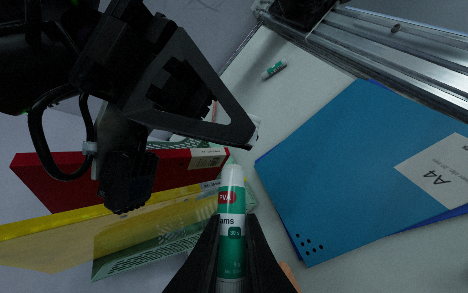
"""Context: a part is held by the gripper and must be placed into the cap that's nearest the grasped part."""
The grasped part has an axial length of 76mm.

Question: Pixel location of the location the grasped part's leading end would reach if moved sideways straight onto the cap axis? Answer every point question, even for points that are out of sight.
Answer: (235, 168)

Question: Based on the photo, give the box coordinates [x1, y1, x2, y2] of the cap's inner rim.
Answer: [229, 140, 253, 146]

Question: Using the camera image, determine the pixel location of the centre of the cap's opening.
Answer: (241, 143)

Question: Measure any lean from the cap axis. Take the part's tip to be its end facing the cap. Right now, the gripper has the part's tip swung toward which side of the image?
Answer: Left

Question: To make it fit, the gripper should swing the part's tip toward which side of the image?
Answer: Right

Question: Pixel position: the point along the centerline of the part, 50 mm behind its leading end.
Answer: (230, 244)

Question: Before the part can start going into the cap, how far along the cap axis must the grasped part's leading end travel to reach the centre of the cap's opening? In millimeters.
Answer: 19.0 mm

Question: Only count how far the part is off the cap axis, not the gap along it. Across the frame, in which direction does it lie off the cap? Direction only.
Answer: left

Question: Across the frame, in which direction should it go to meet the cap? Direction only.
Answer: right

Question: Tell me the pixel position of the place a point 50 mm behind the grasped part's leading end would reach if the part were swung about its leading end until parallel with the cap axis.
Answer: (216, 231)

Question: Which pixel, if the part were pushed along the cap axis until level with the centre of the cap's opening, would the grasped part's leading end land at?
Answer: (238, 143)

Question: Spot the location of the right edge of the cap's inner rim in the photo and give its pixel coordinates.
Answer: (253, 146)

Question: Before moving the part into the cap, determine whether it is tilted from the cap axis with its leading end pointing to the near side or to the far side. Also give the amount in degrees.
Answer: far side, 23.9°

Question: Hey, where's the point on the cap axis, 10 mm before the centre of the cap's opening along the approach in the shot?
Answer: (238, 156)

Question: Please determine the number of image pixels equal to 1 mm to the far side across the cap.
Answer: 0.1

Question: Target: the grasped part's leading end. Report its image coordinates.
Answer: (232, 167)

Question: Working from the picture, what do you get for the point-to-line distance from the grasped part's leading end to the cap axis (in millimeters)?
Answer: 7.2 mm
